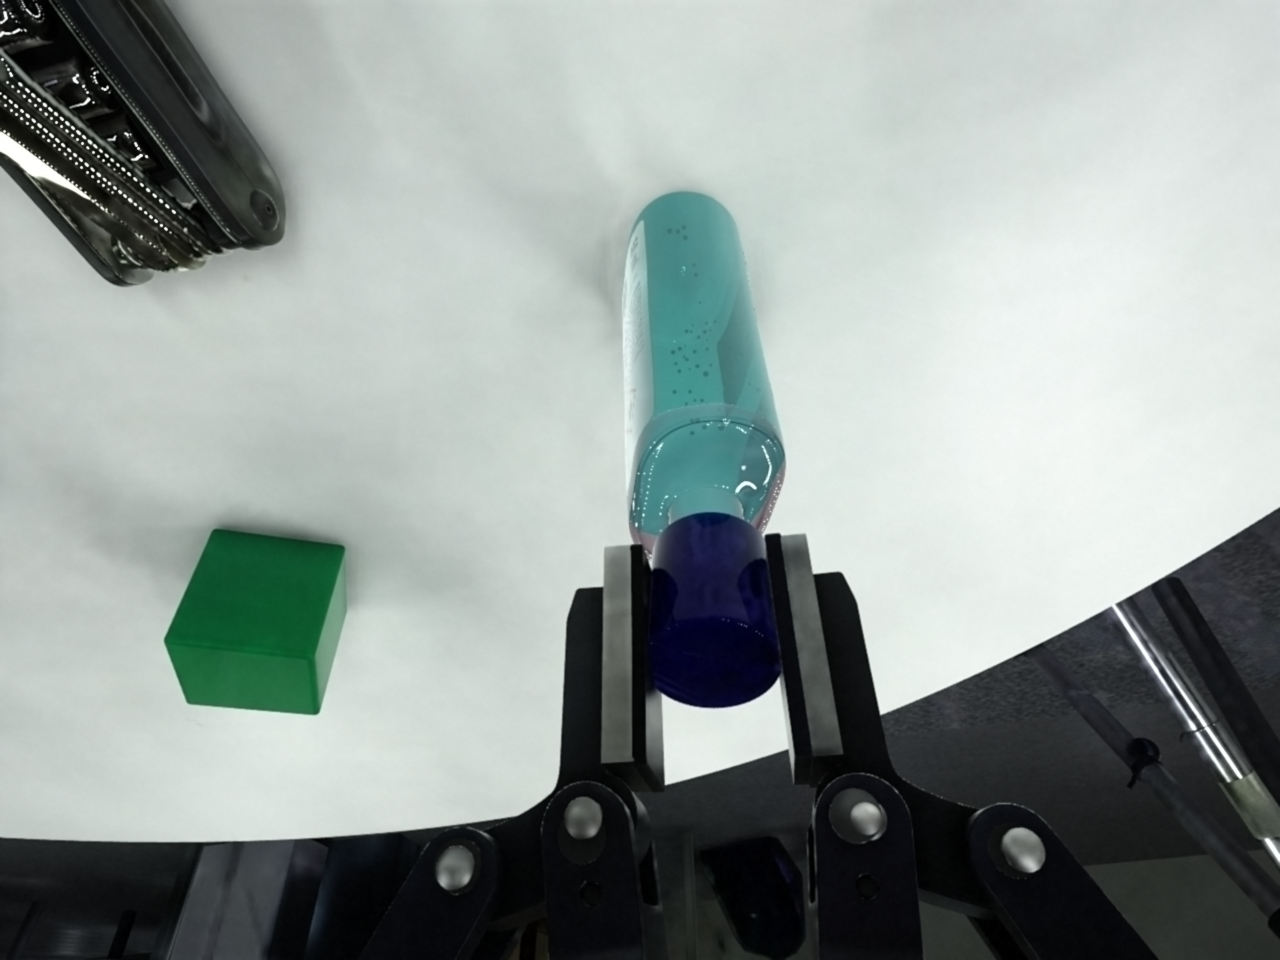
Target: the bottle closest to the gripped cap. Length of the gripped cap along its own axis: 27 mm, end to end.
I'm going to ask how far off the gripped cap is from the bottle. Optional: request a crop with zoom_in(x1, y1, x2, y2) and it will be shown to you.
zoom_in(530, 380, 880, 730)
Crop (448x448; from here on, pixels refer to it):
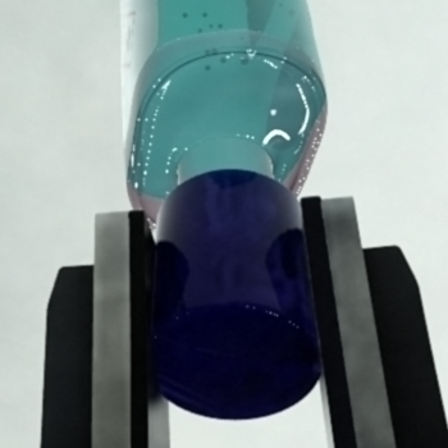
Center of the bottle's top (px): [224, 170]
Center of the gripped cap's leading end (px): [230, 224]
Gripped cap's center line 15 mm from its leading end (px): [231, 298]
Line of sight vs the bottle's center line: 51°
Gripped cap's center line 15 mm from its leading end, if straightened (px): [239, 312]
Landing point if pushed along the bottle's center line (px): [224, 160]
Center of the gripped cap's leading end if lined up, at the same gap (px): [230, 233]
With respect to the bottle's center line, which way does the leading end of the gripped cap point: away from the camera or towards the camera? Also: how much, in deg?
12° away
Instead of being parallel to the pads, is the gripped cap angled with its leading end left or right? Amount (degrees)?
2° right
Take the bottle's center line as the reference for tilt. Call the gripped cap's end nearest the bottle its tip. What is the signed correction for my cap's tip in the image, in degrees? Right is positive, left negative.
-3°
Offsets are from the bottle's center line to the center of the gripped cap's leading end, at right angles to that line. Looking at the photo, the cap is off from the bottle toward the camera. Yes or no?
Yes
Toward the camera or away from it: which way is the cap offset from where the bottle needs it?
Toward
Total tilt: 12°
